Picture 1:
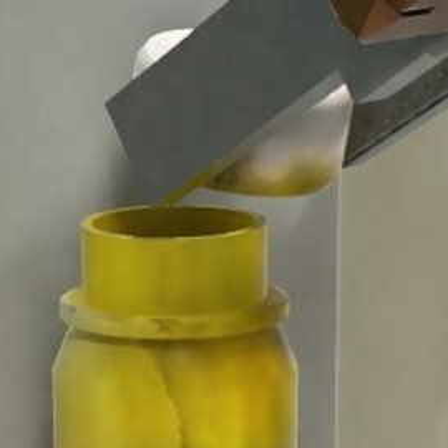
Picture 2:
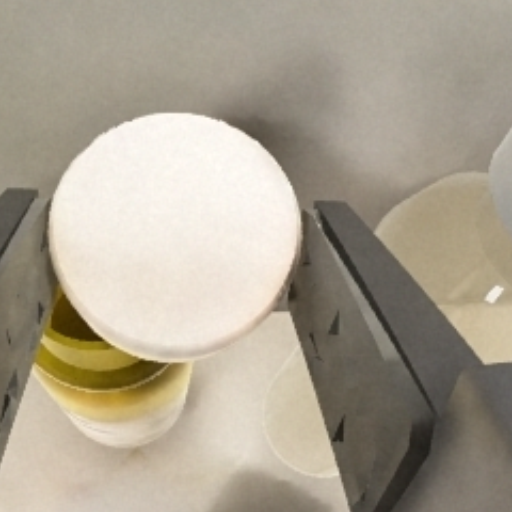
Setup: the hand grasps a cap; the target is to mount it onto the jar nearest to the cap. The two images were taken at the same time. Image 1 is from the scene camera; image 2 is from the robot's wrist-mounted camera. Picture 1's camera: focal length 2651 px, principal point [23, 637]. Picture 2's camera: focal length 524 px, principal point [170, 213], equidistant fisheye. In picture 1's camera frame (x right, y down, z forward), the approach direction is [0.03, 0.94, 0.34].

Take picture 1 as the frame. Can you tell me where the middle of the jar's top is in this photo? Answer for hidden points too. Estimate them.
[173, 221]
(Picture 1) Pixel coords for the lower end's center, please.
[229, 158]
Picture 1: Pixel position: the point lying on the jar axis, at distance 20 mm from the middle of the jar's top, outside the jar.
[172, 76]
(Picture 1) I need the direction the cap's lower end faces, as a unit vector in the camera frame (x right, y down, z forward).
[-0.15, 0.86, 0.49]
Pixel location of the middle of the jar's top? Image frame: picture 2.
[96, 271]
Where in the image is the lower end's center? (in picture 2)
[173, 252]
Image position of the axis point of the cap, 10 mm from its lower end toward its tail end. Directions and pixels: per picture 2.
[175, 231]
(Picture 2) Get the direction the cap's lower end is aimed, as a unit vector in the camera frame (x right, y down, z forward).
[-0.02, 0.33, 0.94]
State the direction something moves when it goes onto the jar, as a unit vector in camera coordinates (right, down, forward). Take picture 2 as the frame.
[-0.02, 0.55, 0.84]
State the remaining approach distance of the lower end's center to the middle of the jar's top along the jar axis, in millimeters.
7.3 mm
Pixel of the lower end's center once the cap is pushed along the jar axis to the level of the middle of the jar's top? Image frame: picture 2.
[172, 275]
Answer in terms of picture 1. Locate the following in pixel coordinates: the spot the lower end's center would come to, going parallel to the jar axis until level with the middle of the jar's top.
[229, 209]
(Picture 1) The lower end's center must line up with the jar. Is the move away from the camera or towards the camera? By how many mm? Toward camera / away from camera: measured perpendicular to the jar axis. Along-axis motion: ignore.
towards, 8.9 mm
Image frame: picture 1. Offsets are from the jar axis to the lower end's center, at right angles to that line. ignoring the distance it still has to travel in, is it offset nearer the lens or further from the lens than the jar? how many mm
further from the lens, 8.9 mm
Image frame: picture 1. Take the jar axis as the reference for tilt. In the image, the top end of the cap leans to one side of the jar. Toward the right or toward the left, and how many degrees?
Toward the right, 11°
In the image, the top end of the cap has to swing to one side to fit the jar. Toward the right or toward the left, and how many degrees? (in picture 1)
Toward the left, 11°
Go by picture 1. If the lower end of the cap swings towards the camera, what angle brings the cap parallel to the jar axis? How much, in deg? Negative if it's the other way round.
+9
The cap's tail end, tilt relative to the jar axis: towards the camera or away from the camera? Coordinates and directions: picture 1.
towards
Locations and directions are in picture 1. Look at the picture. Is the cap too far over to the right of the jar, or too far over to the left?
right
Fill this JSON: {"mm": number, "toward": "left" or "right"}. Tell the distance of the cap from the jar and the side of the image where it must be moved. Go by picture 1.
{"mm": 7.9, "toward": "left"}
